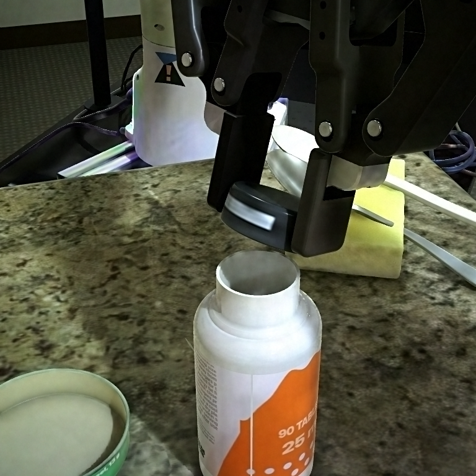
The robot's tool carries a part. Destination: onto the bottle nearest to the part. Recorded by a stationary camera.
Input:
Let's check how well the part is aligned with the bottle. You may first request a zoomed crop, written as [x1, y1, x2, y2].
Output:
[160, 180, 370, 390]
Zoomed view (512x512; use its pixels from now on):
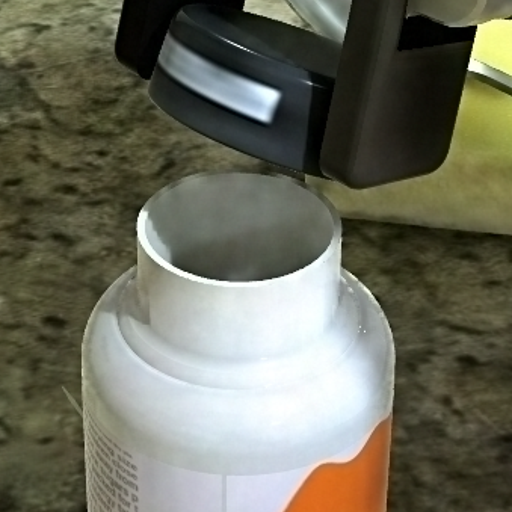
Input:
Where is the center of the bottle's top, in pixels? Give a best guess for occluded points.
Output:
(239, 225)
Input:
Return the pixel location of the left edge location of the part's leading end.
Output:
(145, 91)
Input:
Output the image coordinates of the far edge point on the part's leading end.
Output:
(257, 103)
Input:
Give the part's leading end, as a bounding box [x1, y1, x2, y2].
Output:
[145, 84, 395, 187]
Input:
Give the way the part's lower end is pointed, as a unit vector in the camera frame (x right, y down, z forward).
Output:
[-0.32, 0.92, 0.22]
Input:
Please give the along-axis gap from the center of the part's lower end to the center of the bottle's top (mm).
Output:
13.7 mm
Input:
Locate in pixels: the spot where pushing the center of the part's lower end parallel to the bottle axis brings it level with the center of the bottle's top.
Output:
(269, 208)
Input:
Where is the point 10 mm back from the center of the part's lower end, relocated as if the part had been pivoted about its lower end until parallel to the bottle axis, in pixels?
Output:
(272, 78)
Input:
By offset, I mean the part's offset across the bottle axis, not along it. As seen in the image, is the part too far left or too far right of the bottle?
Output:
Too far right
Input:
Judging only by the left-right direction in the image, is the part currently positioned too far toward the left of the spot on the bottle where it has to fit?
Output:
No
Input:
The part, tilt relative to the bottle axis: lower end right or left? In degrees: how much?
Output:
left, 18 deg
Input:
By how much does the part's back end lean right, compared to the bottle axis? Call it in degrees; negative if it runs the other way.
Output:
18
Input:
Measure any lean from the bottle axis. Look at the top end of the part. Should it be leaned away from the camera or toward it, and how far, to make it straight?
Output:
Toward the camera, 20 degrees
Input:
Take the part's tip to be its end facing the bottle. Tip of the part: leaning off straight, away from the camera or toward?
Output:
Toward
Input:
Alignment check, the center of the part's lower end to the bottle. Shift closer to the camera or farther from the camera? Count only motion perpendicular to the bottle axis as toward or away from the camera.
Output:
closer
